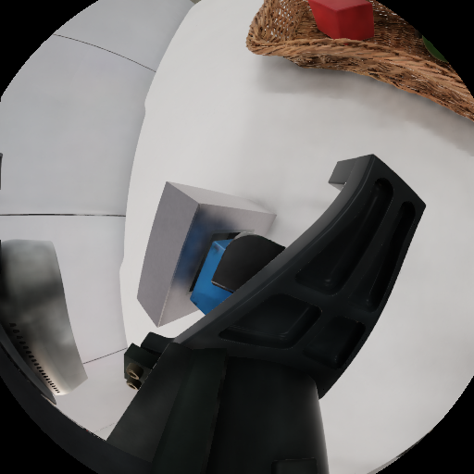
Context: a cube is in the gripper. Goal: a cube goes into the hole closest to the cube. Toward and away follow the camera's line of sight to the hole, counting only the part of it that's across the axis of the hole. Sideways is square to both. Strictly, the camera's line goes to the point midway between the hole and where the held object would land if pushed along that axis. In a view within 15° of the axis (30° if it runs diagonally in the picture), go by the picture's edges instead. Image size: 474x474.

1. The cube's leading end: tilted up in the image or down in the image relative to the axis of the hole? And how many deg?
down, 1°

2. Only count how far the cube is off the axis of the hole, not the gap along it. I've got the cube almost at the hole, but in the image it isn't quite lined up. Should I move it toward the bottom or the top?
top

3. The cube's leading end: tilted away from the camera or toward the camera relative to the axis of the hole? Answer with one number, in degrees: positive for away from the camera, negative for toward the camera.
0

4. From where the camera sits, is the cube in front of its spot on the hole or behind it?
in front

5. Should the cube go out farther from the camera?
Yes

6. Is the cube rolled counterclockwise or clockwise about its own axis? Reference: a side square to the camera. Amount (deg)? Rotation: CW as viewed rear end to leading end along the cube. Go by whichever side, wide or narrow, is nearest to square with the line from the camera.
counterclockwise, 32°

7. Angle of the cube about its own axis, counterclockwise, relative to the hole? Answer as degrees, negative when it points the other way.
0

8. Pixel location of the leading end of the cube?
[222, 266]

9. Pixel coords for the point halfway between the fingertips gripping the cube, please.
[250, 280]

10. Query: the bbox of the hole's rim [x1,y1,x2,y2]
[188, 231, 252, 292]

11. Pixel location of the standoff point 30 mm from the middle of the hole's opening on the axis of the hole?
[251, 284]

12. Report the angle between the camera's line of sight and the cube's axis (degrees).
65°

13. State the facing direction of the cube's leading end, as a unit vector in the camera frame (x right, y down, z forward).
[-0.73, -0.51, 0.46]

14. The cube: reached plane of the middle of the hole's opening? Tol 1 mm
no

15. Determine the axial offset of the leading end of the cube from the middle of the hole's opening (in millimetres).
5.3 mm

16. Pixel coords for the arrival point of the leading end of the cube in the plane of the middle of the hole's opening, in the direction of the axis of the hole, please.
[217, 262]

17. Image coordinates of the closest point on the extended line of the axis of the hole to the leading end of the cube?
[227, 264]
